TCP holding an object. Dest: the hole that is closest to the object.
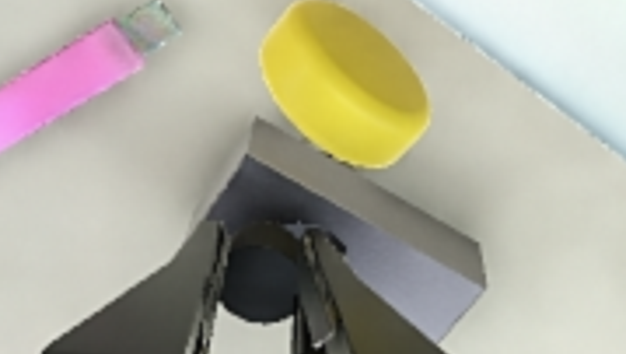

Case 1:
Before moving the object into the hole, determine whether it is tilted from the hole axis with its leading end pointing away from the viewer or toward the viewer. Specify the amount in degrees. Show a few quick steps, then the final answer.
Leading end at [266, 250]
10 mm back along its center line: [260, 280]
If it were straight, that would be at [260, 280]
The difference has a component of 0.0 px toward the viewer
At about 3.43 px/mm, that's 0.0 / 3.43 = 0.0 mm
Its rear end leans asin(0.0 / 10) = 0° that way
Answer: 0°
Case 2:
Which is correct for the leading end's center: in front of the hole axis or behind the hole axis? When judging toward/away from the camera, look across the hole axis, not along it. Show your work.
Leading end at [266, 250], hole at [304, 259]
Gap along the axis ≈ 2.8 mm
Pushed straight in, it lands at [268, 243]
Its miss has a component of 9.2 px toward the viewer
Scale that way ≈ 3.26 px/mm
Offset = 9.2 / 3.26 = 2.8 mm
Answer: In front
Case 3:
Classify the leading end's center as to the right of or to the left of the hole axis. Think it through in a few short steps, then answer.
Leading end at [266, 250], hole at [304, 259]
Gap along the axis ≈ 2.8 mm
Pushed straight in, it lands at [268, 243]
Its miss has a component of 38.4 px to the left
Scale that way ≈ 3.98 px/mm
Offset = 38.4 / 3.98 = 9.6 mm
Answer: Left
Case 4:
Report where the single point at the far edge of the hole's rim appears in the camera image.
[298, 293]
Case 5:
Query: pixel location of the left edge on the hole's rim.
[261, 251]
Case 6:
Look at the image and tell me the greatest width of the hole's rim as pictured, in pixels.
86 px
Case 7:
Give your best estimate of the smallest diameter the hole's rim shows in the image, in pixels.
70 px
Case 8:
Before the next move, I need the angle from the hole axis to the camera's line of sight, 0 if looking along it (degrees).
41°
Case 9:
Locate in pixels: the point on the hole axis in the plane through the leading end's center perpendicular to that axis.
[303, 266]
